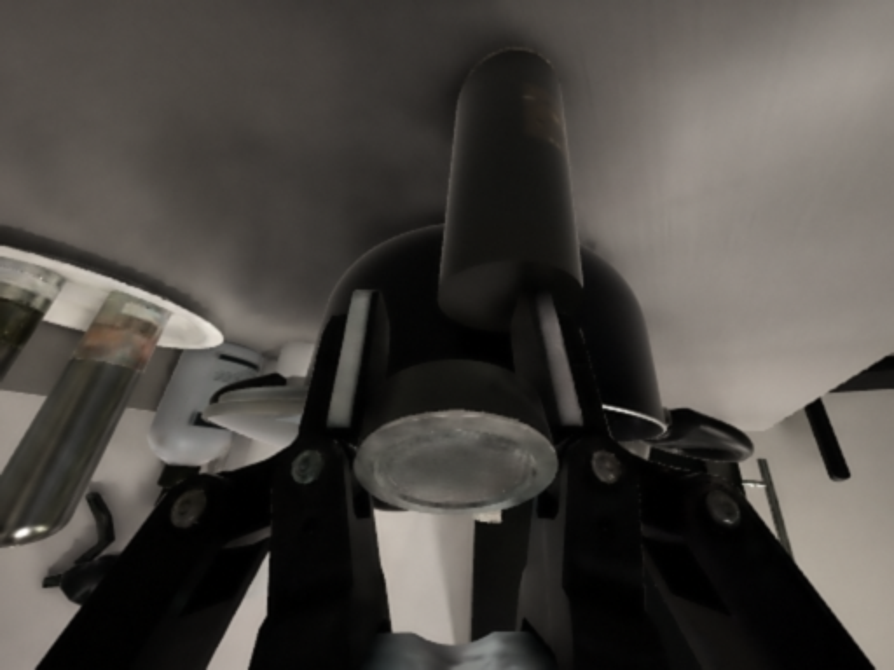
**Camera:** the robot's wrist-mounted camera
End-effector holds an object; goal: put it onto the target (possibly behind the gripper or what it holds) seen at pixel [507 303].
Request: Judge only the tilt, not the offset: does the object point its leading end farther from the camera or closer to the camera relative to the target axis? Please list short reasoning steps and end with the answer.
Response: If it were straight, the object would be seen about 83° from end-on
It's seen about 55° from end-on
Its rear end leans 83 - 55 = 28° closer to the camera, so its leading end points farther from the camera
=> farther

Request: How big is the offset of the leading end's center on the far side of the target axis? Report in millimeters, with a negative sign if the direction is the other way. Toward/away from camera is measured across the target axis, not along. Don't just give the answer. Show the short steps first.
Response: Leading end at (453, 421), target at (507, 303)
Gap along the axis ≈ 34.7 mm
Pushed straight on, it lands at (463, 293)
Its miss has a component of 8.6 px closer to the camera
Scale that way ≈ 1.77 px/mm
Offset = 8.6 / 1.77 = 4.9 mm
=> -4.9

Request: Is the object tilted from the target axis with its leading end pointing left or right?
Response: left

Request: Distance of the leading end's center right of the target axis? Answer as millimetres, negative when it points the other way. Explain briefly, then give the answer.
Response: Leading end at (453, 421), target at (507, 303)
Gap along the axis ≈ 34.7 mm
Pushed straight on, it lands at (463, 293)
Its miss has a component of 44.0 px left
Scale that way ≈ 3.55 px/mm
Offset = 44.0 / 3.55 = 12.4 mm
=> -12.4

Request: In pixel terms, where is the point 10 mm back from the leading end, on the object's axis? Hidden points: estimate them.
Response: (454, 462)

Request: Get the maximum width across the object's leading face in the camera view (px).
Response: 176 px

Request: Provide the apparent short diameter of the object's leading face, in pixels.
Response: 105 px
